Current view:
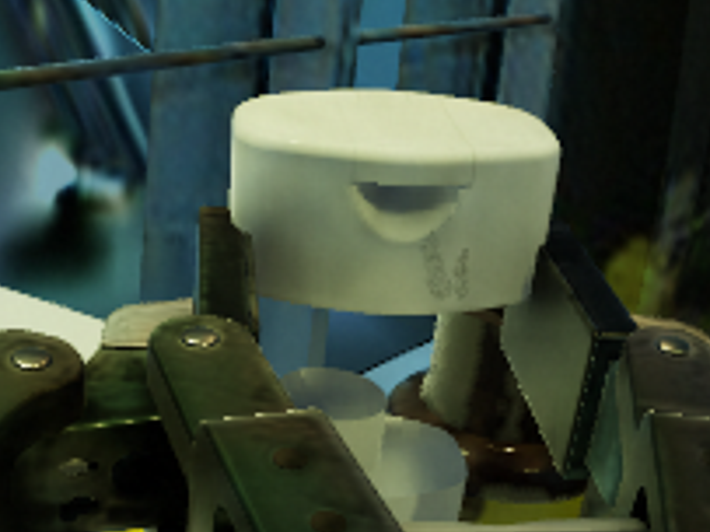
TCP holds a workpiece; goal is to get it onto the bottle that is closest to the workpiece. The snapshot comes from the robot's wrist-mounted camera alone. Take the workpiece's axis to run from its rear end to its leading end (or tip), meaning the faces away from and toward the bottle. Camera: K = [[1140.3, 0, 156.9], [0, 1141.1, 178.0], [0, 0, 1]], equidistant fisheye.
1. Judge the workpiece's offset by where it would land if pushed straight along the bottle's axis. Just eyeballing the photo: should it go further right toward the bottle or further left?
It should go further left.
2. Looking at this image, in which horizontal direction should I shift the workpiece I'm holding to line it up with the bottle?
To the left.
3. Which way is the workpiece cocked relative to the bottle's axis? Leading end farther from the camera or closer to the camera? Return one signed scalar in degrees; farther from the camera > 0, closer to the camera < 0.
5
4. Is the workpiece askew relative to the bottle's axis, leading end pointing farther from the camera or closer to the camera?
Farther
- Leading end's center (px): [382, 268]
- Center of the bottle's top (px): [330, 392]
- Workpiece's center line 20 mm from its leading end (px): [395, 141]
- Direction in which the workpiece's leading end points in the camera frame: [-0.02, 0.93, 0.36]
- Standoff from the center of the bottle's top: 0.021 m
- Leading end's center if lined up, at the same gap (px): [344, 264]
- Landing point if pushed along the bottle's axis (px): [367, 396]
